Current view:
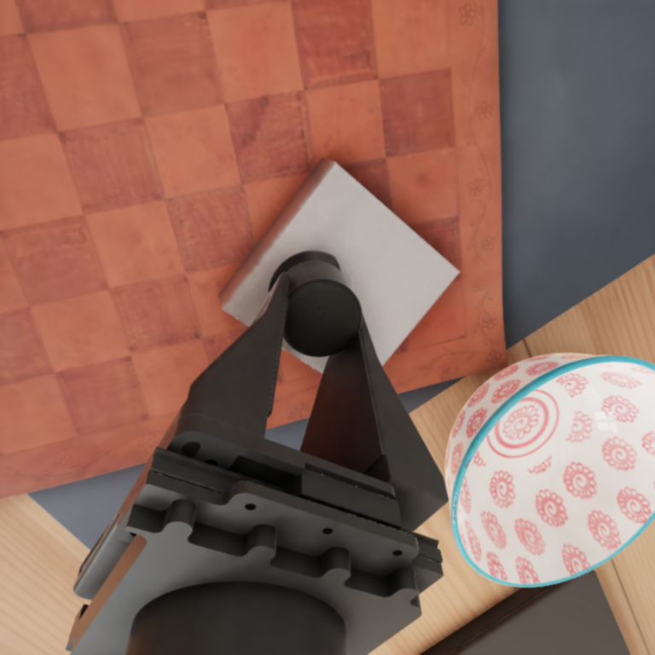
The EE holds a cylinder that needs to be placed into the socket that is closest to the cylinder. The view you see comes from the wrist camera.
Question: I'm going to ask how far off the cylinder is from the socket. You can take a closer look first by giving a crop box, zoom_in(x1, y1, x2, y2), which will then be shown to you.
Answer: zoom_in(250, 240, 420, 410)
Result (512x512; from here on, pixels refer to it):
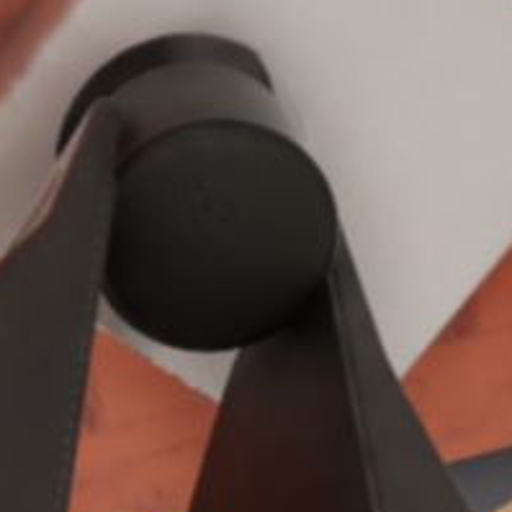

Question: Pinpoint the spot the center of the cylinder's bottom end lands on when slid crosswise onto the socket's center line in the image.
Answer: (191, 169)

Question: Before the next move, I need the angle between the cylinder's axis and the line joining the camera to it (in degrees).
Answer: 22

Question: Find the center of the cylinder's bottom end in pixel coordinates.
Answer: (189, 170)

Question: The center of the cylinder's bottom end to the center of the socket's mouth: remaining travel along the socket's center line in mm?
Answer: 4.5 mm

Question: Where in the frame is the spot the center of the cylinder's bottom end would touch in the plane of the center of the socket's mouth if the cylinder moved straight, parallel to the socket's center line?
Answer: (181, 159)

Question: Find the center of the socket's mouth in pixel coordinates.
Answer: (183, 158)

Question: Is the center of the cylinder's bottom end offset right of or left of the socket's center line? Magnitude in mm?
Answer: 0.2 mm left

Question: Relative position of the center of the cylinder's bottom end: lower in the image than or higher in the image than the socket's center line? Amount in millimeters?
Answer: 0.1 mm lower

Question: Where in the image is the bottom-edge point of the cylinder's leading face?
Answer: (190, 272)

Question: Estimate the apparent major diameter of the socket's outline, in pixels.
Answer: 257

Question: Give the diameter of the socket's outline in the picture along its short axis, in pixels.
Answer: 236

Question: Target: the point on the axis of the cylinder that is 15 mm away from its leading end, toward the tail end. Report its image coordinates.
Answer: (206, 214)

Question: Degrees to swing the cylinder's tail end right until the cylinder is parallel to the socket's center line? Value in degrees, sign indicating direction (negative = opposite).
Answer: +7

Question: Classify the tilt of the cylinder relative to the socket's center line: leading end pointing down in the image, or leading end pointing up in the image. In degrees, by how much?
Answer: 2 degrees up

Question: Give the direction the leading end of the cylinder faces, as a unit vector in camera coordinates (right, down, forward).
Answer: [-0.15, -0.40, 0.90]
